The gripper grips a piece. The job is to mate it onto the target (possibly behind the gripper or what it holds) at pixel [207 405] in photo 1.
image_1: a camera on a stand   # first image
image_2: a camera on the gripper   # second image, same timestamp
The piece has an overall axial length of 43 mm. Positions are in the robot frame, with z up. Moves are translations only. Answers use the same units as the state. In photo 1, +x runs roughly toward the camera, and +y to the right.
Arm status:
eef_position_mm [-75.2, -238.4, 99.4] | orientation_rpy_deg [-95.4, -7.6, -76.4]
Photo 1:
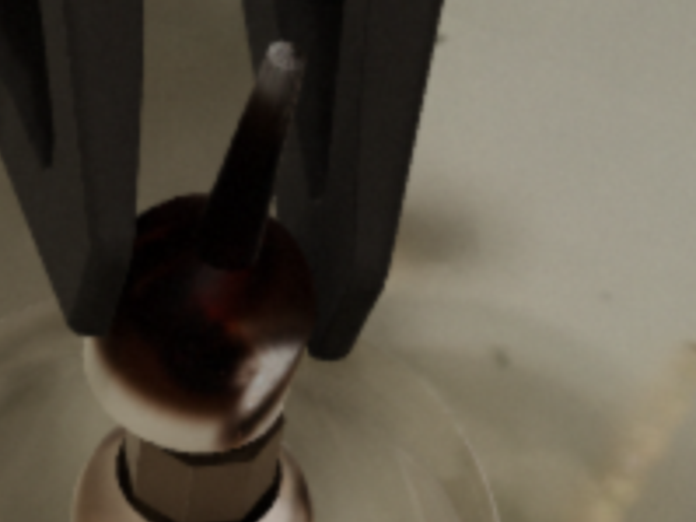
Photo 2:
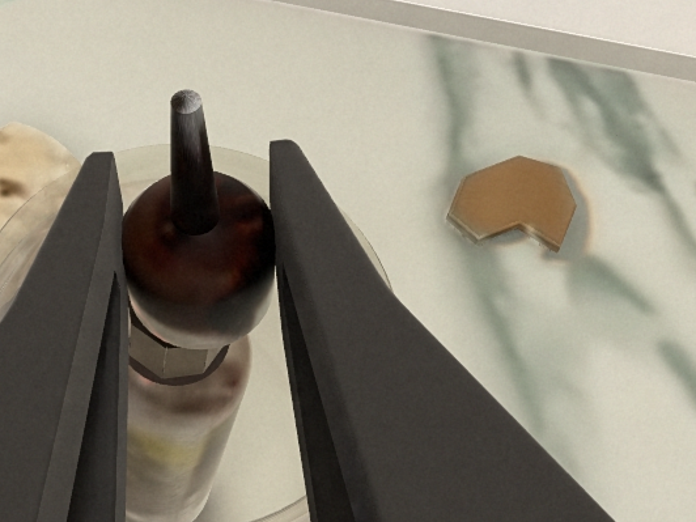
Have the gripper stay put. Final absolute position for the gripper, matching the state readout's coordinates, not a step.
[-75.2, -238.4, 99.4]
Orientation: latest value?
[-95.4, -7.6, -76.4]
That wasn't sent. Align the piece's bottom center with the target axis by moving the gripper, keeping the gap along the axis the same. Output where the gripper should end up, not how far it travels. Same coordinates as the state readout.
[-75.7, -235.6, 99.4]
